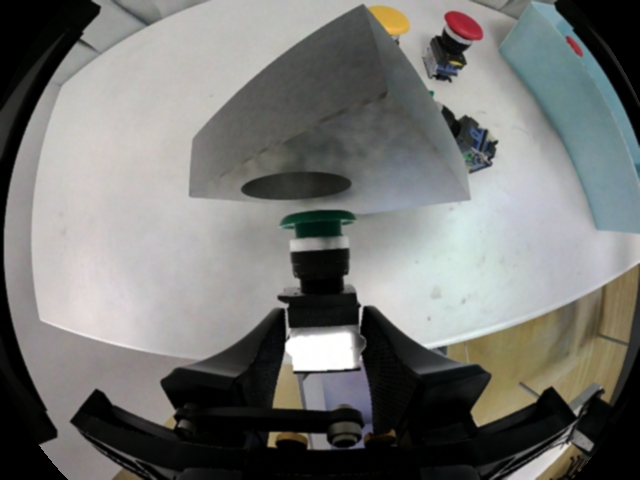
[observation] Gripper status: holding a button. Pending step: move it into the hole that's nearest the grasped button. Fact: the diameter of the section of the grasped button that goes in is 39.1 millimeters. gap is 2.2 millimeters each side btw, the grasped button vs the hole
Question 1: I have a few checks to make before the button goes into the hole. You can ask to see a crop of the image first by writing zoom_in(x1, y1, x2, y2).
zoom_in(200, 90, 530, 420)
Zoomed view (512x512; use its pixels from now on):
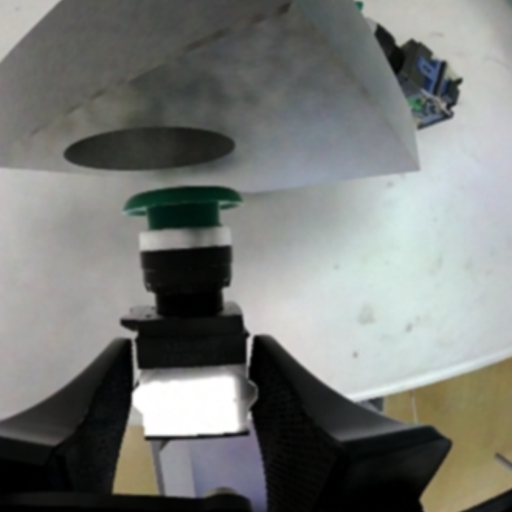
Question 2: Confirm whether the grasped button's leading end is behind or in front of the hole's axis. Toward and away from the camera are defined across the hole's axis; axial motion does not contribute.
behind
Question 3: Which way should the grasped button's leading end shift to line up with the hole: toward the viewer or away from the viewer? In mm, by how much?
25.3 mm toward
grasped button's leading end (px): (183, 191)
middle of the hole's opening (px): (149, 153)
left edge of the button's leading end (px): (128, 194)
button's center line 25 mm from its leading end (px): (187, 270)
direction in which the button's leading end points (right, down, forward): [-0.06, -1.00, 0.03]
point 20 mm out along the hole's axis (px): (153, 231)
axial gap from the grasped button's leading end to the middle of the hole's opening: 6.9 mm
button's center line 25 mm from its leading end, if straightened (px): (188, 270)
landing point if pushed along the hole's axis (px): (181, 170)
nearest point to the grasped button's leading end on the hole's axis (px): (150, 179)
